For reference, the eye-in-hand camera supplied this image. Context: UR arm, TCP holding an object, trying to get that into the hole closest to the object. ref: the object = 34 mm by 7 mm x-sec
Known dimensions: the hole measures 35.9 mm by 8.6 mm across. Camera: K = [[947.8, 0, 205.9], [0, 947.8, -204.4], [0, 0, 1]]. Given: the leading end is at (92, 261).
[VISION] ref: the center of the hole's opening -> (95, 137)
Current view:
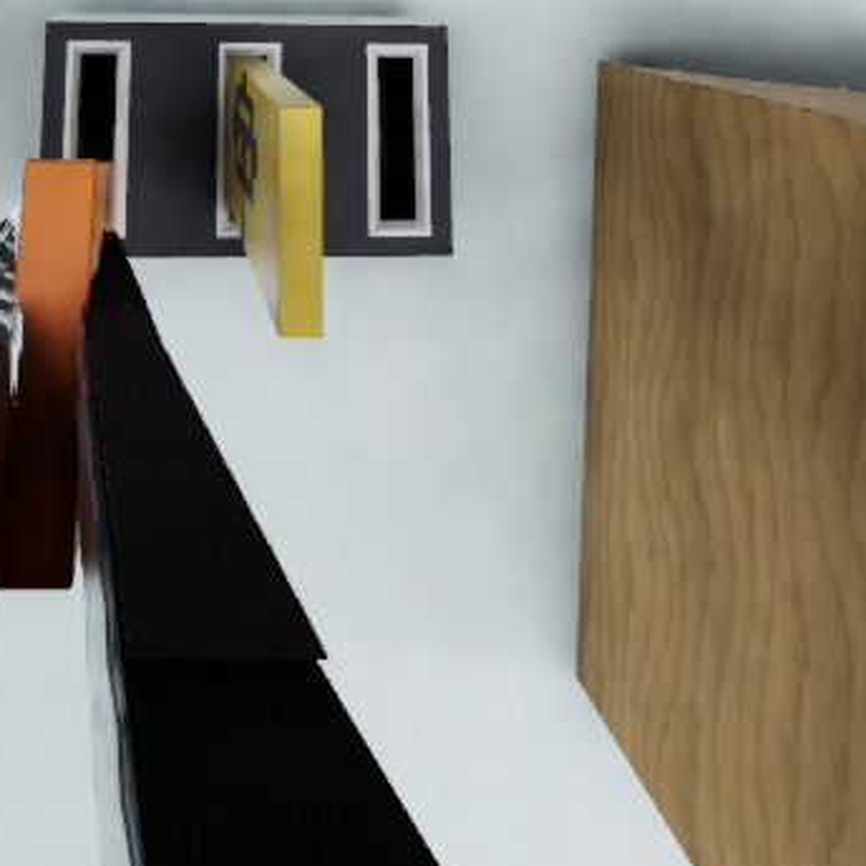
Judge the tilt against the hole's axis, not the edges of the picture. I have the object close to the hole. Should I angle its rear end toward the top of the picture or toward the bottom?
Bottom
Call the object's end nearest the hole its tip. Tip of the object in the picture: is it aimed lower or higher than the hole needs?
lower
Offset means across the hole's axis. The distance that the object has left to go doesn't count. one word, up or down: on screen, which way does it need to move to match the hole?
up
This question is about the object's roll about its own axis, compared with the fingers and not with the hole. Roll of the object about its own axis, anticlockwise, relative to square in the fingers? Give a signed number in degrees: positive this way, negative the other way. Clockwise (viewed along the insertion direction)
-1
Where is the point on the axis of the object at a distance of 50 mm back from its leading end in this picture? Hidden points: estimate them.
(75, 298)
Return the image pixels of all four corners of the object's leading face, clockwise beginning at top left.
(79, 160), (116, 160), (106, 369), (66, 369)
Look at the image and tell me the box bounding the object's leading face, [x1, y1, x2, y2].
[66, 160, 116, 369]
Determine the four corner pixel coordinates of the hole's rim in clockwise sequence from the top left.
(75, 49), (122, 49), (116, 228), (68, 228)
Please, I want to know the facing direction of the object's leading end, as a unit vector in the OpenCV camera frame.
[-0.07, 0.36, 0.93]
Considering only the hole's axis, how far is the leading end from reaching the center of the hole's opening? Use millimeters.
Unclear from nearly end-on: probably 31 to 54 mm. A side view would settle it.
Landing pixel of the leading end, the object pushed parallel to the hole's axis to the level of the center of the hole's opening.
(99, 208)
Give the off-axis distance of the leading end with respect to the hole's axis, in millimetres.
15 mm
